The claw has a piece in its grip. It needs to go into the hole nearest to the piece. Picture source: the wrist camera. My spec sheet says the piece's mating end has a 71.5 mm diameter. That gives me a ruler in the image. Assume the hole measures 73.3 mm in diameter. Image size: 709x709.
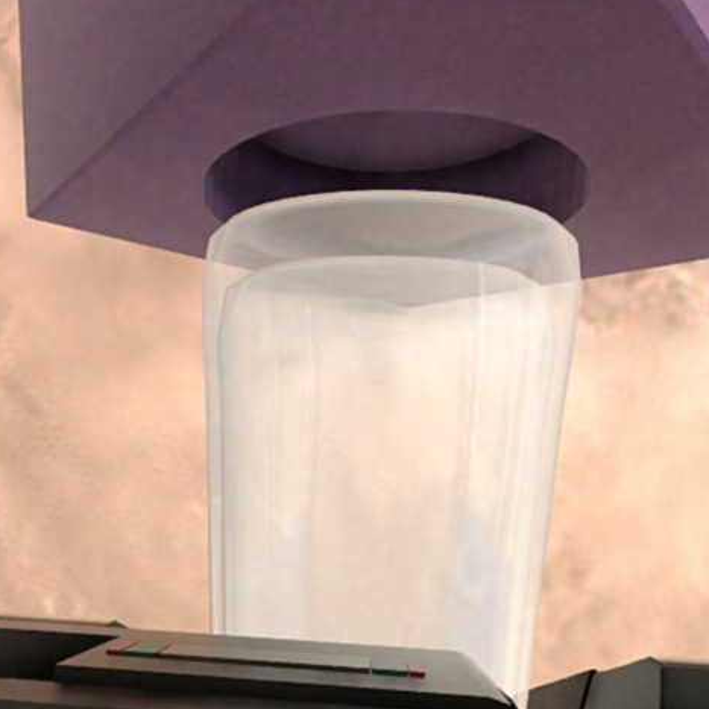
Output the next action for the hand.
Swing the piece's tail end 5 degrees toward the viewer, pivoting on its leading end. Shift the piece 3.5 mm away from the viewer. Then push it straight in.

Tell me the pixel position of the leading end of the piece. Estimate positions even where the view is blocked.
(388, 240)

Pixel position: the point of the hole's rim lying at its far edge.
(386, 261)

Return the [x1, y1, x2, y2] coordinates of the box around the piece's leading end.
[218, 185, 569, 270]

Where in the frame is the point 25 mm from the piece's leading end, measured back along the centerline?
(381, 371)

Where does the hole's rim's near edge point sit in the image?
(393, 110)

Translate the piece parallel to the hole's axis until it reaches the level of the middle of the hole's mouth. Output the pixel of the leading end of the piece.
(390, 203)
